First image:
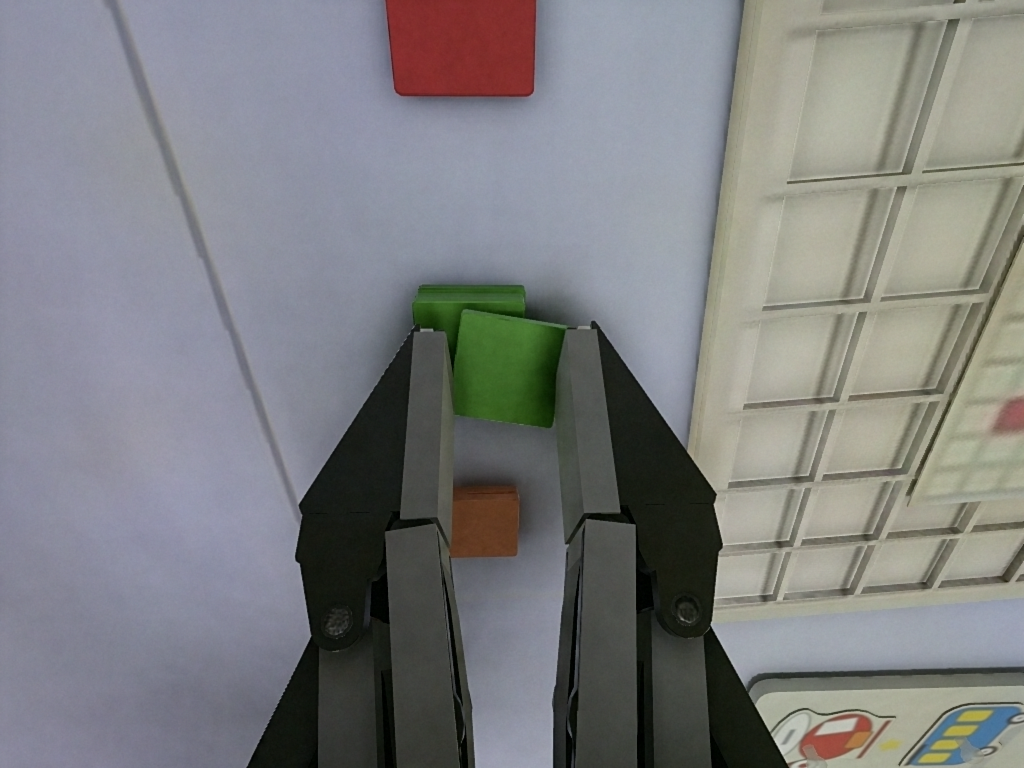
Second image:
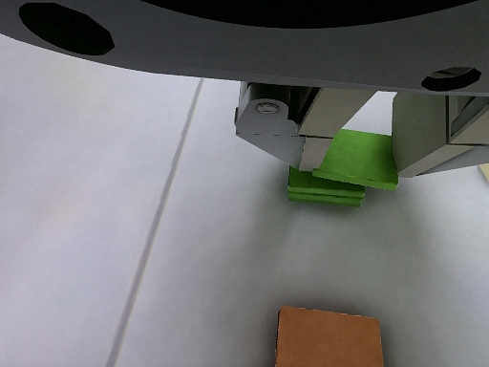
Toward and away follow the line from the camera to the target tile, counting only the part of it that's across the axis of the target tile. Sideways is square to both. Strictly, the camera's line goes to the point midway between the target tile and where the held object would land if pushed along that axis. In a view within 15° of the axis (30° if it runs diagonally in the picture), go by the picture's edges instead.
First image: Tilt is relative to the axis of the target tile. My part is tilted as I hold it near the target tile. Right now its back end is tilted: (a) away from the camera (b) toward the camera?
b
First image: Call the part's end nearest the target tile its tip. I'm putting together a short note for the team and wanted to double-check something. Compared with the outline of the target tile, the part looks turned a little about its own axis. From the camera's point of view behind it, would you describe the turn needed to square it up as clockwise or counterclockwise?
Counterclockwise
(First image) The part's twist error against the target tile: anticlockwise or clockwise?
The twist error is clockwise.
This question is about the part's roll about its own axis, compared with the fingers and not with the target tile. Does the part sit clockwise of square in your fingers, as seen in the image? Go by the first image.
Yes
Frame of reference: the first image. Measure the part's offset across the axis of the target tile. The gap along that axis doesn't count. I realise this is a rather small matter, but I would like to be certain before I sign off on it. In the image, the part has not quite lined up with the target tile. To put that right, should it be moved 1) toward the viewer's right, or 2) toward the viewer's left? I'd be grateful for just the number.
2
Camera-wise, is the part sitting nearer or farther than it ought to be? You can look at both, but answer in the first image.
farther
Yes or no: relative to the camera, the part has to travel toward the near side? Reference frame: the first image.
Yes
